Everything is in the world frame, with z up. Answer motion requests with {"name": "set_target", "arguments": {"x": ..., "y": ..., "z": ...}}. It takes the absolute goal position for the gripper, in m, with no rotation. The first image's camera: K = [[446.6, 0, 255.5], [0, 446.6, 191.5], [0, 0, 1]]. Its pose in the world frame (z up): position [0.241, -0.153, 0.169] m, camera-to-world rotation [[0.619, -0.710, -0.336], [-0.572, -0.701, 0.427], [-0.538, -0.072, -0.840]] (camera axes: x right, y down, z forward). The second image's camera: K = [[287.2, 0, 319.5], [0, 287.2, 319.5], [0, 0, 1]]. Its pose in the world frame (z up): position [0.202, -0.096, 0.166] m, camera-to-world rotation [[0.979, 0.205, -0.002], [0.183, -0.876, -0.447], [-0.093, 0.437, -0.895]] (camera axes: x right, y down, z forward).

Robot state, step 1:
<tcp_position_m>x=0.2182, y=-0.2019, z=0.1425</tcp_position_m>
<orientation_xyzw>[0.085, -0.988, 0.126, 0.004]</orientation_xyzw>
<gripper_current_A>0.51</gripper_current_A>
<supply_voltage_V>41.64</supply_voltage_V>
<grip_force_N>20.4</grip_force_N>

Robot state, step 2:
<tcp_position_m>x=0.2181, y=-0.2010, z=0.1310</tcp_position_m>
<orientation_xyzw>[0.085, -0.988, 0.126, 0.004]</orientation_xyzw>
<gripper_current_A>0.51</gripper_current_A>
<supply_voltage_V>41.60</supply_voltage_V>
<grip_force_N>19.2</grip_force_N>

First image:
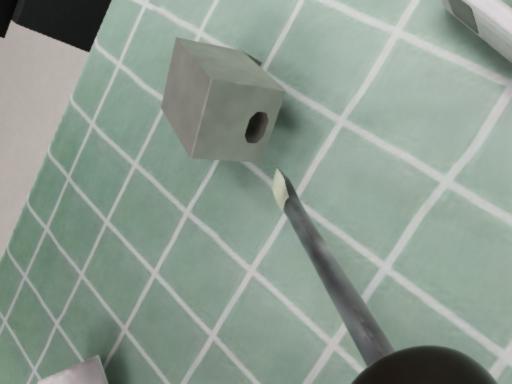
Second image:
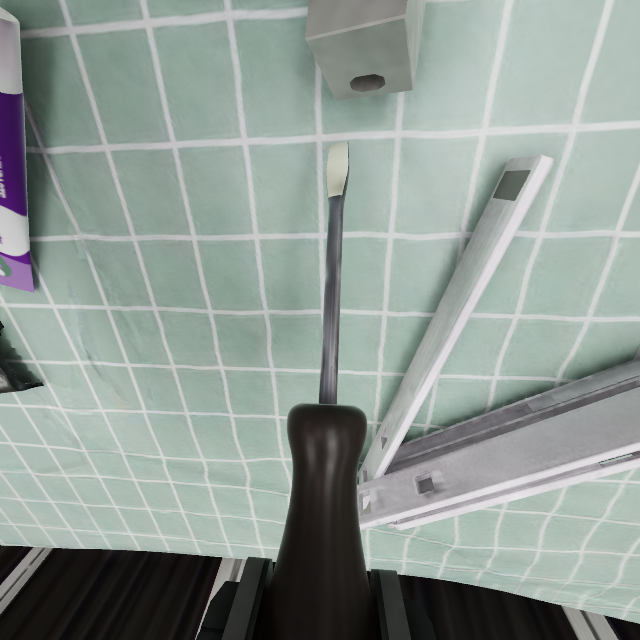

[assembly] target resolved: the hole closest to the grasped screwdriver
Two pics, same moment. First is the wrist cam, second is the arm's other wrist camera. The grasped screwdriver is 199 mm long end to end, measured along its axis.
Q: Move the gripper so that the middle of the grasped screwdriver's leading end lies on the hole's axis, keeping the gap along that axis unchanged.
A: {"name": "set_target", "arguments": {"x": 0.2262, "y": -0.1988, "z": 0.1348}}
